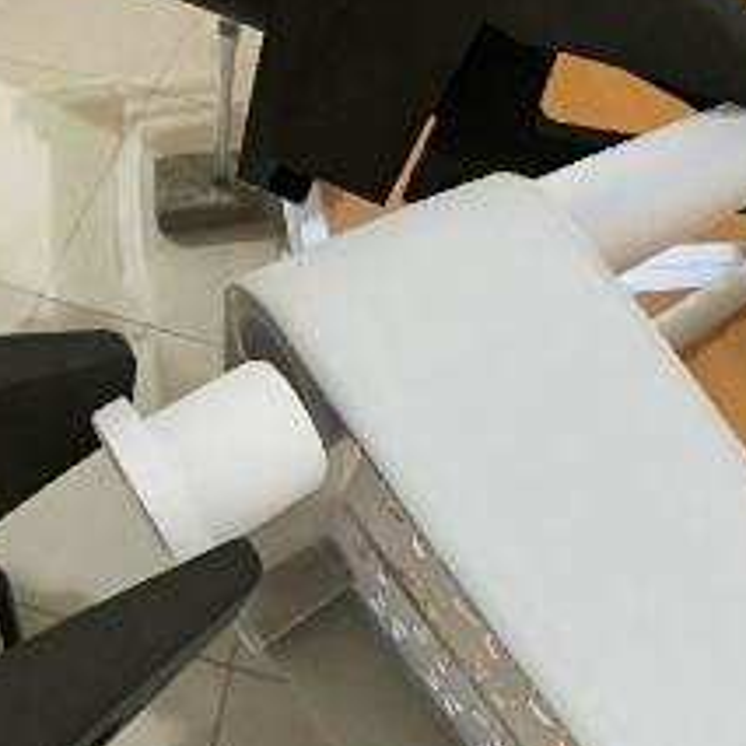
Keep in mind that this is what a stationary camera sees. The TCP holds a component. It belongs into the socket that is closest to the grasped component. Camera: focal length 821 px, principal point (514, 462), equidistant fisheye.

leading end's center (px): (291, 419)
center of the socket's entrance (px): (274, 375)
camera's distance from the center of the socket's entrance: 8.3 cm
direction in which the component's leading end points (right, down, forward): [0.75, -0.50, 0.42]
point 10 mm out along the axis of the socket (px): (189, 424)
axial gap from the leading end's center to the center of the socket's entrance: 3 mm
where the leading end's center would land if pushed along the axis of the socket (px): (315, 405)

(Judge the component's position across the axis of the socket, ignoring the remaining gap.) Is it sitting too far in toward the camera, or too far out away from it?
Too far in toward the camera

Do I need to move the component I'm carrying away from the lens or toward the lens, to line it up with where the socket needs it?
I need to move it away from the lens.

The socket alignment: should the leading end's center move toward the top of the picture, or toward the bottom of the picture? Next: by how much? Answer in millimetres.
up, 4 mm

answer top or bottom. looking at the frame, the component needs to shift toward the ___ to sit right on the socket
top
